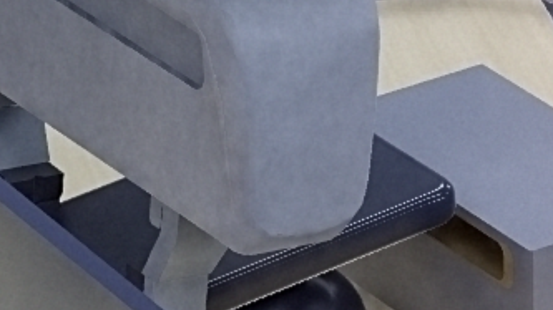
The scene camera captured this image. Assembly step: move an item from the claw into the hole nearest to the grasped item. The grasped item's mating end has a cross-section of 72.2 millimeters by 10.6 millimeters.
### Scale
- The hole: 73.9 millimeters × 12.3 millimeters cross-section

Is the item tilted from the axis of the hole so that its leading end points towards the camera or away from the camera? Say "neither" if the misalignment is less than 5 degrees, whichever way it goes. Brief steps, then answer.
Leading end at [394, 155]
50 mm back along its center line: [251, 212]
If it were straight, that would be at [248, 201]
The difference has a component of 0.9 px away from the camera
At about 1.63 px/mm, that's 0.9 / 1.63 = 0.6 mm
Its tail end leans asin(0.6 / 50) = 1° that way, so its leading end points towards the camera
Answer: neither
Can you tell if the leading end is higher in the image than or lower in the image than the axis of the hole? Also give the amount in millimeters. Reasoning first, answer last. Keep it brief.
Leading end at [394, 155], hole at [430, 216]
Gap along the axis ≈ 2.8 mm
Pushed straight in, it lands at [403, 152]
Its miss has a component of 69.0 px up in the image
Scale that way ≈ 3.45 px/mm
Offset = 69.0 / 3.45 = 20.0 mm
Answer: Higher, 20.0 mm
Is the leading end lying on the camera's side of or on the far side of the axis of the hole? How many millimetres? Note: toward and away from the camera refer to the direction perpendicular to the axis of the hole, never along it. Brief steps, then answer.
Leading end at [394, 155], hole at [430, 216]
Gap along the axis ≈ 2.8 mm
Pushed straight in, it lands at [403, 152]
Its miss has a component of 6.3 px away from the camera
Scale that way ≈ 1.71 px/mm
Offset = 6.3 / 1.71 = 3.7 mm
Answer: Far side, 3.7 mm
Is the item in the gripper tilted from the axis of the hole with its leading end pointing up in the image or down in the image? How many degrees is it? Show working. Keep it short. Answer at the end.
Leading end at [394, 155]
50 mm back along its center line: [251, 212]
If it were straight, that would be at [248, 201]
The difference has a component of 11.5 px down in the image
At about 3.49 px/mm, that's 11.5 / 3.49 = 3.3 mm
Its tail end leans asin(3.3 / 50) = 4° that way, so its leading end points up in the image
Answer: Up, 4 degrees
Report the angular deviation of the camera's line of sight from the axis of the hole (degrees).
61 degrees
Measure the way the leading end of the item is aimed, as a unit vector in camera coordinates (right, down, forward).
[0.86, -0.33, 0.40]
